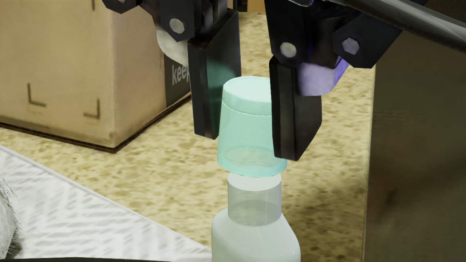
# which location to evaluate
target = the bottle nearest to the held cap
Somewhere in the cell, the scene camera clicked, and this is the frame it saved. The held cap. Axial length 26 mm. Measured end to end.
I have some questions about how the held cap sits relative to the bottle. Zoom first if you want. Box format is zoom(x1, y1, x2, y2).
zoom(170, 60, 350, 240)
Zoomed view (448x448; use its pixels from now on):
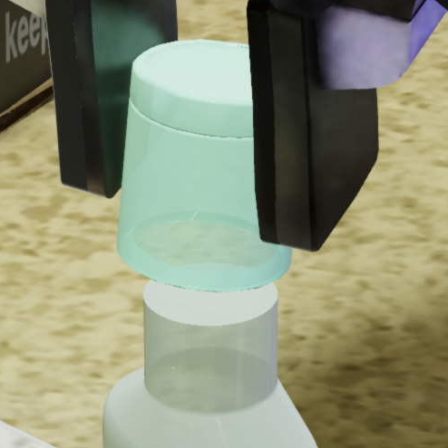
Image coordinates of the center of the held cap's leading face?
(203, 255)
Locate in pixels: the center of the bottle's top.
(210, 293)
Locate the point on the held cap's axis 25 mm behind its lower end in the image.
(222, 73)
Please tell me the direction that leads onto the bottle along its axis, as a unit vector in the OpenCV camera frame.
[0.02, 0.91, 0.42]
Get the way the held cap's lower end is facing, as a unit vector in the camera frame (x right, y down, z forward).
[-0.08, 0.92, 0.38]
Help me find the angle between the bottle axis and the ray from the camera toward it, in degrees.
62 degrees
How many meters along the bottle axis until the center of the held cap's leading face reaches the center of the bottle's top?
0.0064 m
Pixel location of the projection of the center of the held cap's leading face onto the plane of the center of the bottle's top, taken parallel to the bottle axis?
(204, 299)
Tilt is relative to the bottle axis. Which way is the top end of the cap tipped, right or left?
It's tipped right.
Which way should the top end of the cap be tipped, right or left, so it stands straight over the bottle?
It should be tipped left.
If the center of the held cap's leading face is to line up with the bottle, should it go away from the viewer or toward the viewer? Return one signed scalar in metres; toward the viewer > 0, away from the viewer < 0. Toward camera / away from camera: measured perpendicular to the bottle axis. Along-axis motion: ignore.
-0.0016
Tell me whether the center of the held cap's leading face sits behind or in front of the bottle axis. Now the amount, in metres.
In front, 0.0016 m
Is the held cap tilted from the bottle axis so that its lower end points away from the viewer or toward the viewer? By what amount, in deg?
Toward, 3 degrees
